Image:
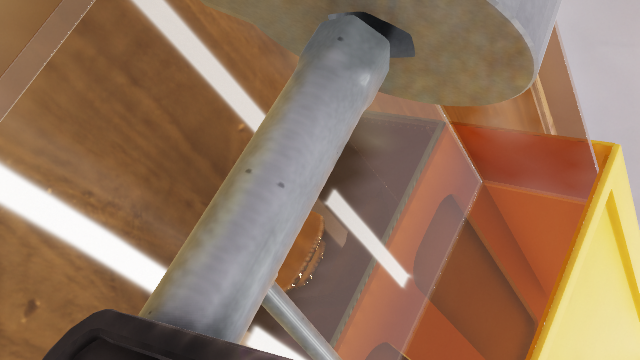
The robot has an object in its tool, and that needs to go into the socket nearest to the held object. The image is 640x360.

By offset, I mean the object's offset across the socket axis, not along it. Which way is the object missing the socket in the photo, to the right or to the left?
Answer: It's missing it to the left.

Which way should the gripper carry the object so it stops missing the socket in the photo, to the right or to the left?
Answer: It should carry it to the right.

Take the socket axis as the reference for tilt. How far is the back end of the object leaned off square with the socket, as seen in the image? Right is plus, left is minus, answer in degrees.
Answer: -6.8°

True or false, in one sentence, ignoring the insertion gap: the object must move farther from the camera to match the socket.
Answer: True, it must move farther from the camera.

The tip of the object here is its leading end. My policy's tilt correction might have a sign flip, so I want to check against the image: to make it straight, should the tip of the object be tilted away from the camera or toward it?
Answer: The tip should be tilted toward the camera.

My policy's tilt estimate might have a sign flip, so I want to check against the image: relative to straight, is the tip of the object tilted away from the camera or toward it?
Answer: The tip is tilted away from the camera.

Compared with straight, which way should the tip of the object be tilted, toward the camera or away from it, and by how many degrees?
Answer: Toward the camera, 20.5°
